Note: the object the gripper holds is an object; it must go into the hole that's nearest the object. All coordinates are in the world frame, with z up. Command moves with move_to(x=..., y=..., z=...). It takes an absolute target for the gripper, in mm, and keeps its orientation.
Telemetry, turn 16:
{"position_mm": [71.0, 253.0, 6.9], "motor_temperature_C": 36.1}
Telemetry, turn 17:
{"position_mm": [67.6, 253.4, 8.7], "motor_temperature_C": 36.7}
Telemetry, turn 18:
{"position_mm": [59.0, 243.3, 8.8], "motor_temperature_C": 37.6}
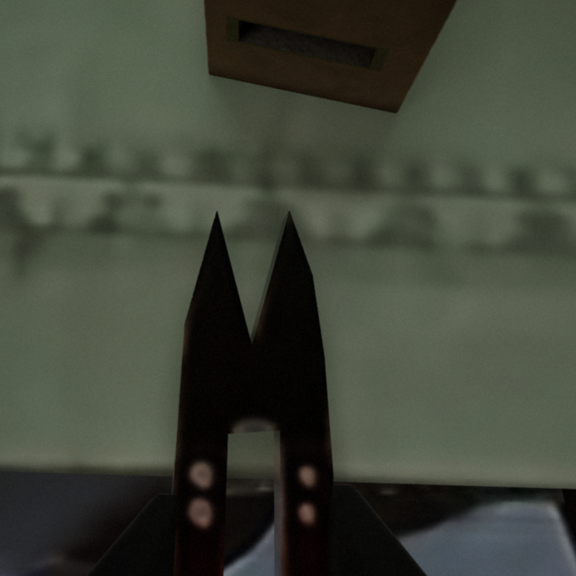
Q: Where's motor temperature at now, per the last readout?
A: 37.6 C
